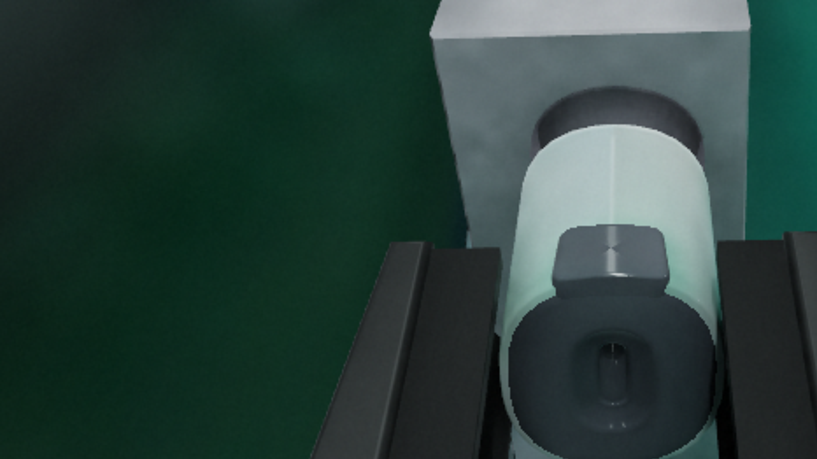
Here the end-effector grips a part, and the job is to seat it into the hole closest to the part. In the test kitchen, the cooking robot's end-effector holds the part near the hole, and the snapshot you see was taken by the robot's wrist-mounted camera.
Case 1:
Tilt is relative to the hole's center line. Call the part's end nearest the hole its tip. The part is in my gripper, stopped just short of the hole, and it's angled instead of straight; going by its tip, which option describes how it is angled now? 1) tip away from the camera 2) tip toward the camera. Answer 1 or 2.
1
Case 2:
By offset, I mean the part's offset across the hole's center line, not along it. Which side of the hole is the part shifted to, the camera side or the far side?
The camera side, 3.9 mm.
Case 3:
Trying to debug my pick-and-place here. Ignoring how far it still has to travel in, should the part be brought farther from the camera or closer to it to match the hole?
Farther
